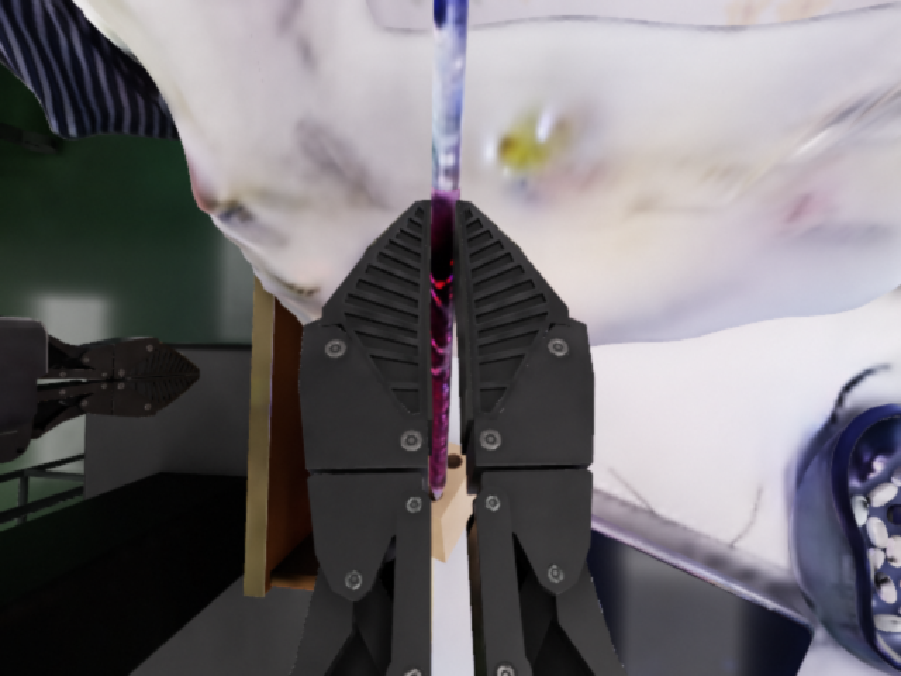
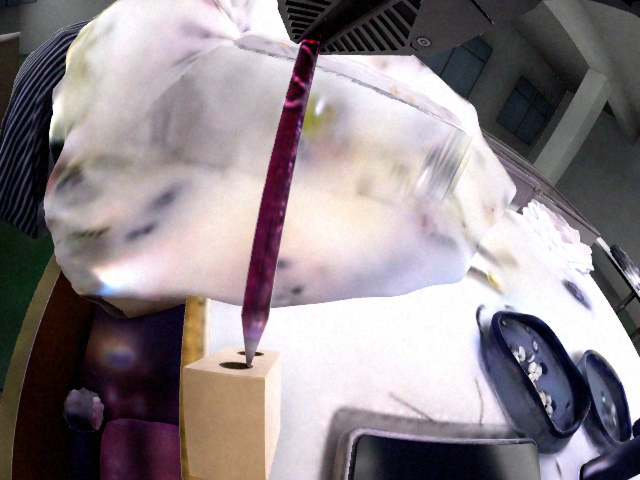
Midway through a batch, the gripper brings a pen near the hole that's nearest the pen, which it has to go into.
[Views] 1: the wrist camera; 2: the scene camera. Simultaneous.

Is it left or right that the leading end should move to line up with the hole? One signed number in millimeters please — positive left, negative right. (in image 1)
1.8
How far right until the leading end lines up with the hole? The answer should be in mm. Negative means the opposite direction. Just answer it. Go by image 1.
-1.8
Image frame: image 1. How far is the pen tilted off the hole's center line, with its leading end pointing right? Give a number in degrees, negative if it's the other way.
-5
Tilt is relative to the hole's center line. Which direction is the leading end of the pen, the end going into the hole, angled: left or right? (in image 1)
left
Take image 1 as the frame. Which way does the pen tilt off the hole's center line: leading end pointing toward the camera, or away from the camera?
Away
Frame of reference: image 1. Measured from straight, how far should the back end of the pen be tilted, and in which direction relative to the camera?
3°, away from the camera
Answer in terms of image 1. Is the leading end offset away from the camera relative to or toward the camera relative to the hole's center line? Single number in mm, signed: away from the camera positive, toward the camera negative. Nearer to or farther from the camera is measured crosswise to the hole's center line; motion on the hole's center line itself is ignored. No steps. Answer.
-5.4
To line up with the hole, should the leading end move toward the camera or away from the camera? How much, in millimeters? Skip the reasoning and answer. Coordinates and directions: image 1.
5.4 mm away
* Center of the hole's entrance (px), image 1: [432, 493]
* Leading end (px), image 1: [437, 500]
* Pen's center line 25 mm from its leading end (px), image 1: [438, 467]
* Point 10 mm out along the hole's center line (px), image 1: [430, 480]
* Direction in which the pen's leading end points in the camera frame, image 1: [-0.03, 0.80, 0.60]
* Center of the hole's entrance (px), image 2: [236, 365]
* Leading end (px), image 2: [248, 366]
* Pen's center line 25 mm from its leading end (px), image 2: [260, 282]
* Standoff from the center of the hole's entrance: 1.0 mm
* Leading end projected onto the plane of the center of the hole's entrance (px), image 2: [248, 369]
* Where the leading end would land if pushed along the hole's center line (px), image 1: [437, 502]
